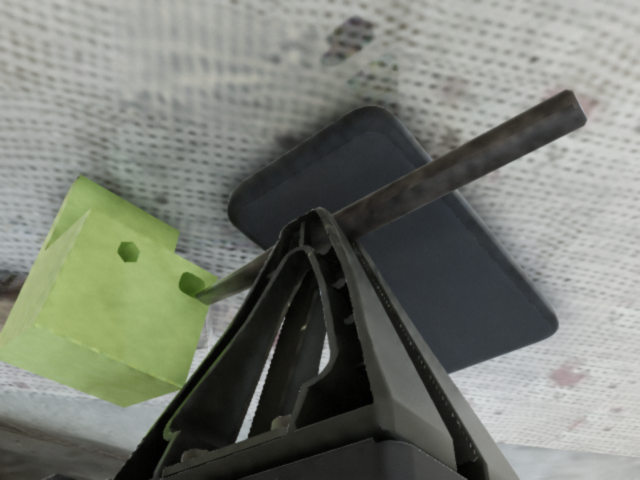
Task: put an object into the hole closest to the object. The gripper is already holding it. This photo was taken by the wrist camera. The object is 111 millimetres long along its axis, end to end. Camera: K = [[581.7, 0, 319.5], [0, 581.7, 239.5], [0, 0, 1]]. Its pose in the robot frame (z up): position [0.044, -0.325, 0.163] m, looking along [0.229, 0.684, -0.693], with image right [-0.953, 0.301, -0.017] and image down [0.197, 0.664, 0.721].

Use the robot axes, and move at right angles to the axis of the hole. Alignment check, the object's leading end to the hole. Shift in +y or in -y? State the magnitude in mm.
-y, 3.1 mm
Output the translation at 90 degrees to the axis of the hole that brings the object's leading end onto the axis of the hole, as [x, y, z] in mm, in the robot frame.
[0.6, -3.1, -4.5]
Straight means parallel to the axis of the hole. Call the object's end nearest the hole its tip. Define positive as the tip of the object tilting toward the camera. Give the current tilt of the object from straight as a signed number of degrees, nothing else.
14
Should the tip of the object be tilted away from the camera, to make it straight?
Yes
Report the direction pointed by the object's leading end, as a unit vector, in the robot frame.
[0.93, 0.36, -0.02]
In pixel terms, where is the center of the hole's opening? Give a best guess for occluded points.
[192, 285]
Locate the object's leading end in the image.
[202, 300]
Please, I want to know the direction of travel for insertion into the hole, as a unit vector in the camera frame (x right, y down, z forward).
[-0.66, 0.33, 0.67]
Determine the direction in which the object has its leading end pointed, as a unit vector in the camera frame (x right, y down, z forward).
[-0.78, 0.40, 0.47]
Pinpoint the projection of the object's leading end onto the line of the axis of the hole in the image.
[198, 282]
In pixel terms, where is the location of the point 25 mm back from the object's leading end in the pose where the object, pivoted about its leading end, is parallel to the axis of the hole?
[252, 275]
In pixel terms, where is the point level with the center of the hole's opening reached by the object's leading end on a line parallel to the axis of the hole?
[196, 303]
